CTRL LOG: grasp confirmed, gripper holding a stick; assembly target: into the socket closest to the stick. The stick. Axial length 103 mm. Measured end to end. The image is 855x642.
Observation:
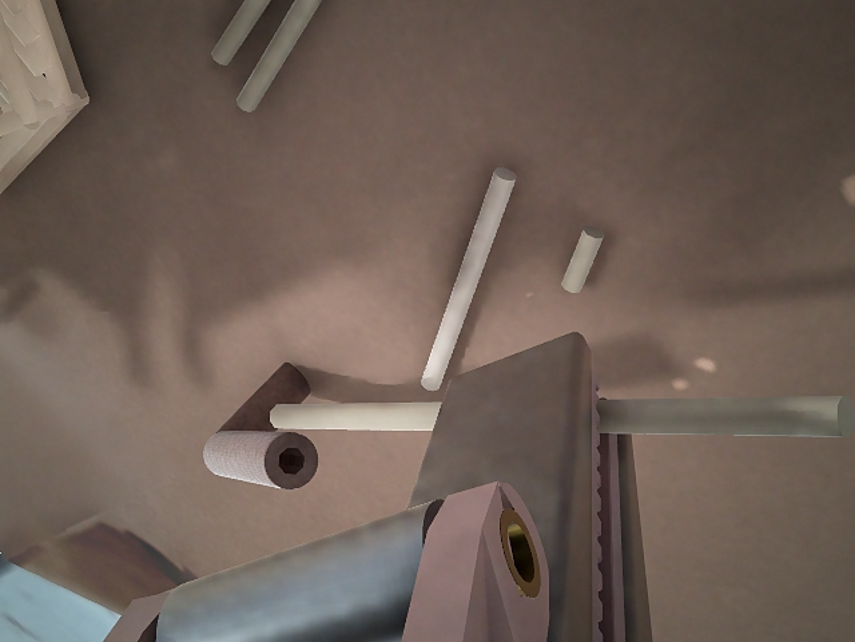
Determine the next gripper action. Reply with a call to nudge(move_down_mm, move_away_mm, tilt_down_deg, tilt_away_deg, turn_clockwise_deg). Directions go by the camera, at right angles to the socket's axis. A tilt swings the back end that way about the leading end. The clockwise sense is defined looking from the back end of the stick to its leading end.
nudge(8.2, 5.9, 1, -19, 0)
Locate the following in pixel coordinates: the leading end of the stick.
[279, 416]
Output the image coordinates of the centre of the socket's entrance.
[291, 461]
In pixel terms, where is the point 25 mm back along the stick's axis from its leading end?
[368, 416]
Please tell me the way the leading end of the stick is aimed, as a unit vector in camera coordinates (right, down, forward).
[-0.69, 0.07, 0.72]
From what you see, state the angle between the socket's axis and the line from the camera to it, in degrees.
17.2
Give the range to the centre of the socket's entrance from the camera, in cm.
19.2 cm
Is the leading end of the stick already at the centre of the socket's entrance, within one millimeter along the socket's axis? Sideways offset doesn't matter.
no
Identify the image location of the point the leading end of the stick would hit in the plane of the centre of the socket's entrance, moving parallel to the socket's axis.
[264, 416]
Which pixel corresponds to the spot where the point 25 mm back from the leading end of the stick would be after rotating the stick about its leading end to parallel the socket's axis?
[324, 415]
